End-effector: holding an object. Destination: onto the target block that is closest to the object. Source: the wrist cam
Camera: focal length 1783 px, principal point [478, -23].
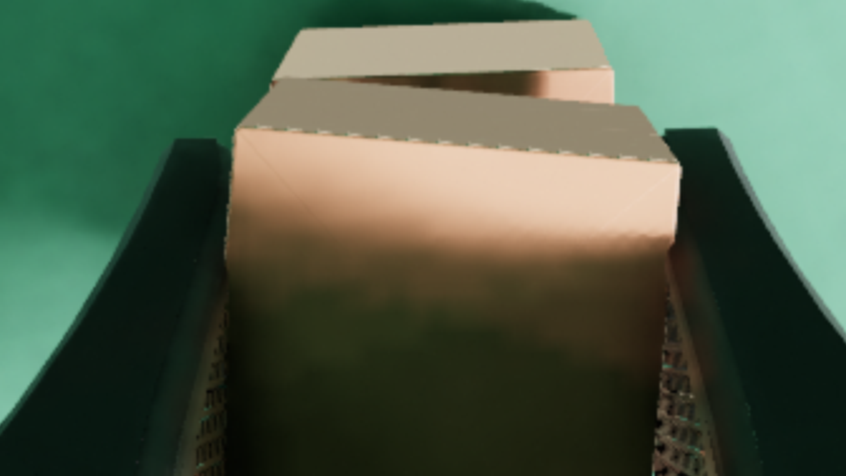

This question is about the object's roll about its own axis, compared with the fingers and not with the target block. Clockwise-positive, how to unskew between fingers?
-6°
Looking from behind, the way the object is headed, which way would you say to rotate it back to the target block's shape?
Counterclockwise.
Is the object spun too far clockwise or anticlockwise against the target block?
clockwise
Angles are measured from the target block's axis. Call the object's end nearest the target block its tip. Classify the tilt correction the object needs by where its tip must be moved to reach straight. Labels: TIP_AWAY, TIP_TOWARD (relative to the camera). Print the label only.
TIP_TOWARD
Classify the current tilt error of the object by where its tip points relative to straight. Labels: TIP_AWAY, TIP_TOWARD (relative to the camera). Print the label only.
TIP_AWAY
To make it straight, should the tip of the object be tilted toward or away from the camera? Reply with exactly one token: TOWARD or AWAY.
TOWARD
